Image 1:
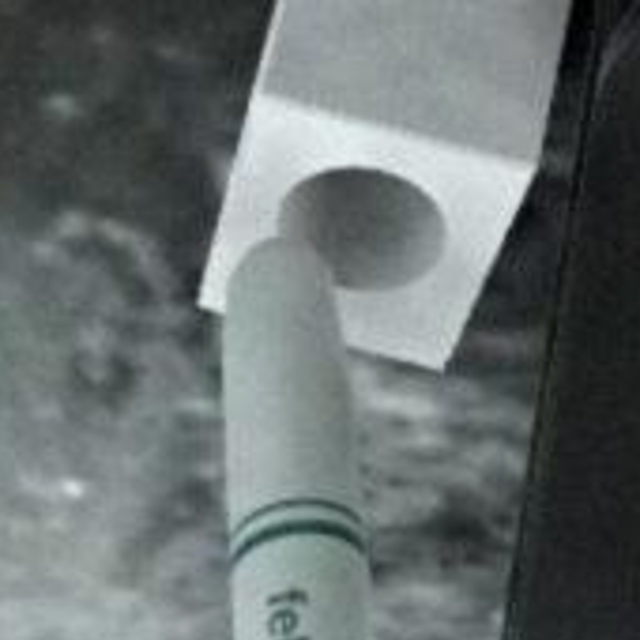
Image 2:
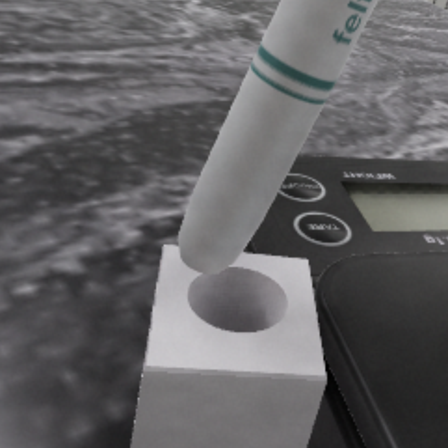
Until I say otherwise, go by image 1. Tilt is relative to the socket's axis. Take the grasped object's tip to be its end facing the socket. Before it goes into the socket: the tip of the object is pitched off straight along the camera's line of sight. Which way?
Away from the lens
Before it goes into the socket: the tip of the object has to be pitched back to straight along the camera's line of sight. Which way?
Toward the lens
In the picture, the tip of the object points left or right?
left
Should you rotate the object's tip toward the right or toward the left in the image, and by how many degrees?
Toward the right, 14°
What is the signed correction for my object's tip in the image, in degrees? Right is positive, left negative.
14°
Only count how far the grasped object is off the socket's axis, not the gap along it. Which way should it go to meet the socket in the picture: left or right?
Right
